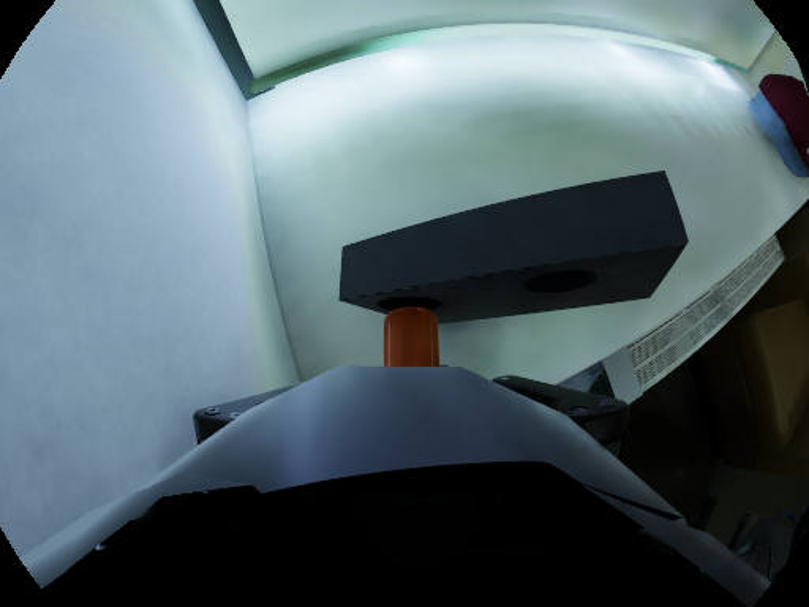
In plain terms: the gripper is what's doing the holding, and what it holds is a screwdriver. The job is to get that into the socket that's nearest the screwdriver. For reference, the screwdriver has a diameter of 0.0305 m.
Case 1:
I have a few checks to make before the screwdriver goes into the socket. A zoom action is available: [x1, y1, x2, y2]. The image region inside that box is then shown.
[340, 220, 500, 380]
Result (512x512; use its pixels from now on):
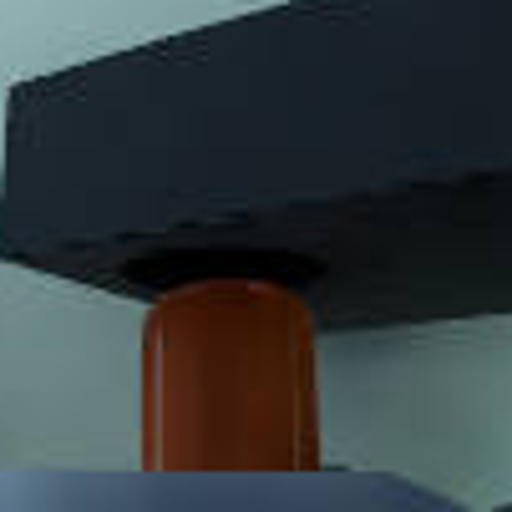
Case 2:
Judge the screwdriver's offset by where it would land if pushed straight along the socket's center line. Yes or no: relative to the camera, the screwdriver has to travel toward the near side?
Yes
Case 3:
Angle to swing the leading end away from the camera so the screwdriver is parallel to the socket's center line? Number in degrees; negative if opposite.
-11
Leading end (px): (226, 305)
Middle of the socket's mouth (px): (224, 272)
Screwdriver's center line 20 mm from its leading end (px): (229, 413)
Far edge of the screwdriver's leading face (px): (227, 333)
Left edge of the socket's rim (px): (120, 272)
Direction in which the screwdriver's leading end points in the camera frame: [-0.01, -0.91, 0.42]
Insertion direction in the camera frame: [0.00, -0.97, 0.23]
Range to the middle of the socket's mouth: 17.2 cm
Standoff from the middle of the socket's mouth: 3.3 mm
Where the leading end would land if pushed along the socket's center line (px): (226, 287)
